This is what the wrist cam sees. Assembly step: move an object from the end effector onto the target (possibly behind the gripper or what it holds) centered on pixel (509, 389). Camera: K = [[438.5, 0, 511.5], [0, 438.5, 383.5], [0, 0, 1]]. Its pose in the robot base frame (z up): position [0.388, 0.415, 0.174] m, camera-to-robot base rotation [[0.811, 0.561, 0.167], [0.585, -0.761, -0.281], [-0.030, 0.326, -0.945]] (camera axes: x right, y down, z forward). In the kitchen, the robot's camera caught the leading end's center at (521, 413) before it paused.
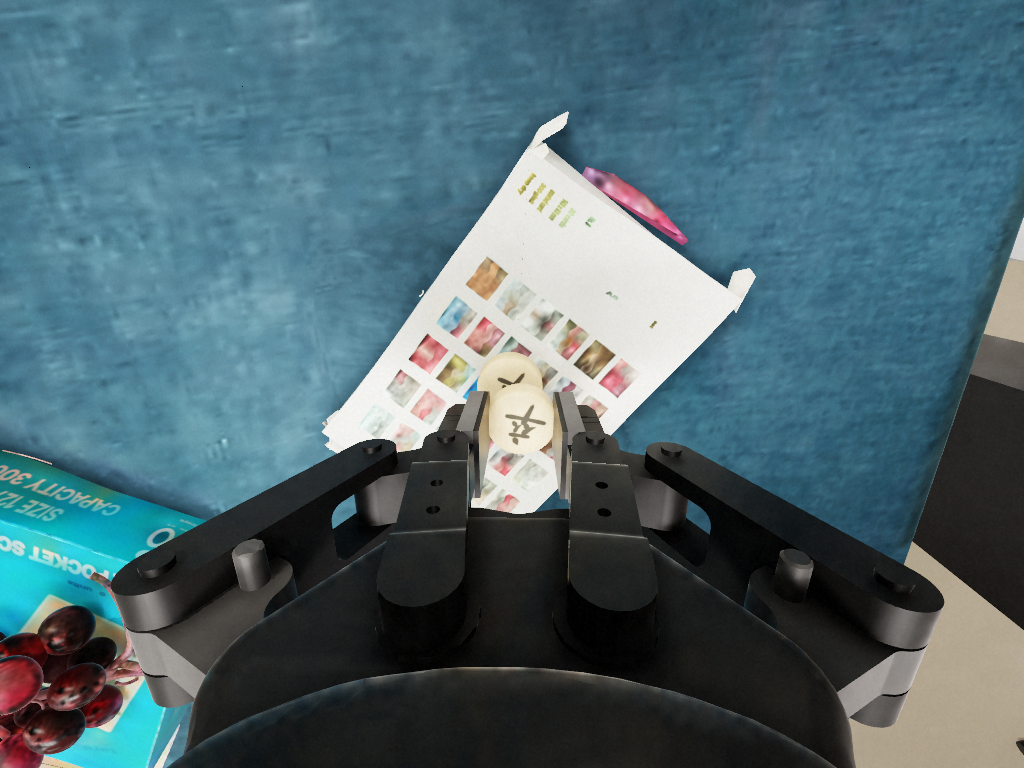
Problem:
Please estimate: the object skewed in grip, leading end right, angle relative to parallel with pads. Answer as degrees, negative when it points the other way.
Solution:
0
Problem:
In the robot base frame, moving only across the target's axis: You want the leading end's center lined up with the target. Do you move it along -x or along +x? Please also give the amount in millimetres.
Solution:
8.5 mm -x
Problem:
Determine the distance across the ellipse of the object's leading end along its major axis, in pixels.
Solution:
67
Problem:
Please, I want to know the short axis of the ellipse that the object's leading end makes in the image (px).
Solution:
61
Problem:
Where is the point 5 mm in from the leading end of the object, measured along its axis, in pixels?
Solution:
(521, 418)
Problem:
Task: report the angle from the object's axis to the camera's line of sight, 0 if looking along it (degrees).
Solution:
24
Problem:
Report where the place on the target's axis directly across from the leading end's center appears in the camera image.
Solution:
(509, 393)
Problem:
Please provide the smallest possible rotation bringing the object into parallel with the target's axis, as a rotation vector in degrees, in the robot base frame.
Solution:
[0, 0, 0]
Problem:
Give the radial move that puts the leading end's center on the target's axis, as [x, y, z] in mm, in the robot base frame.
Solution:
[-8.5, 3.9, 0.0]
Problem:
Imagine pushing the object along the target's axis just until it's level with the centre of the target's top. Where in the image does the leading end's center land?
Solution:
(521, 408)
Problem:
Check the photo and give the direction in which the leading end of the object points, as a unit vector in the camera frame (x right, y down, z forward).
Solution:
[0.03, -0.34, 0.94]
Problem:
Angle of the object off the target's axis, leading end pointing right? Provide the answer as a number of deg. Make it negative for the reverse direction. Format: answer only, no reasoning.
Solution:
0
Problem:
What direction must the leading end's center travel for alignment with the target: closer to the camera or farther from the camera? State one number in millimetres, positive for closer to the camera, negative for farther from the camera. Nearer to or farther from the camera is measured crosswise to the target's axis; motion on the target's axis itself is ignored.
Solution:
7.8
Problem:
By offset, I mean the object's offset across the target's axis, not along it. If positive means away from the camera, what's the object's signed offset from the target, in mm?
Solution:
+7.8 mm
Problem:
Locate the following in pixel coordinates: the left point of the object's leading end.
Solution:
(488, 411)
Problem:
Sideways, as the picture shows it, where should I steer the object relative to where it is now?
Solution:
Further left
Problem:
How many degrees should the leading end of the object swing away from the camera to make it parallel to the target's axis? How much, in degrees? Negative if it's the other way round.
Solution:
1
